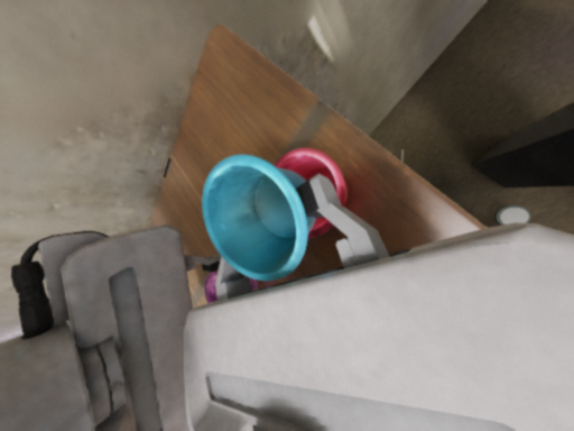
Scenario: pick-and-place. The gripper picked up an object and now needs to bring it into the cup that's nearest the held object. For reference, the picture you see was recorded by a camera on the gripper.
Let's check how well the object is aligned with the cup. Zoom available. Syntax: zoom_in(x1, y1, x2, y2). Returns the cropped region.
zoom_in(220, 120, 390, 290)
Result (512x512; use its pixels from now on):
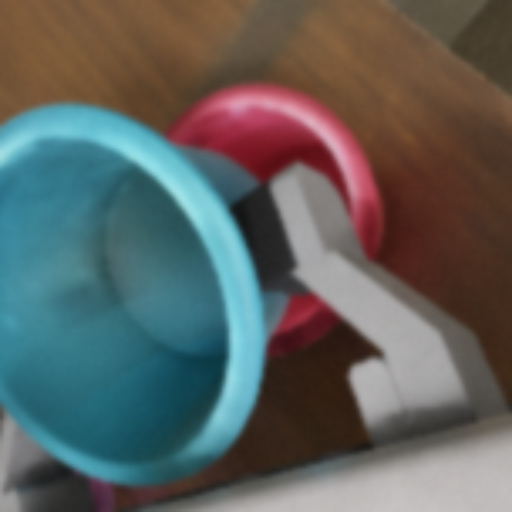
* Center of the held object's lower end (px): [192, 258]
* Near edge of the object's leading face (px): [295, 250]
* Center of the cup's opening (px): [237, 225]
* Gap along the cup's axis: 6 mm
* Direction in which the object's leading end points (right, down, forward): [0.47, -0.27, 0.84]
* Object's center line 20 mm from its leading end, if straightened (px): [145, 264]
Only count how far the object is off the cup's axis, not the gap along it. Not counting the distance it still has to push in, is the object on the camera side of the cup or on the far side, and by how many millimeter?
On the far side, 11 mm.
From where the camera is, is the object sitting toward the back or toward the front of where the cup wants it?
back
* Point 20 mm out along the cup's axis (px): [195, 226]
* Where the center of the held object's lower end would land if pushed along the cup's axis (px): [205, 257]
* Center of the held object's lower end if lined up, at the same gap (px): [225, 225]
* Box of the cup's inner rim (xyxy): [147, 105, 350, 338]
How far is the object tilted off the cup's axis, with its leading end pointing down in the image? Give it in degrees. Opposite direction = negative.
-9
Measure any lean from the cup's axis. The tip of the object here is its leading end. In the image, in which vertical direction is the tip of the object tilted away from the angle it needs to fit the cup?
Up
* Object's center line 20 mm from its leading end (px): [150, 278]
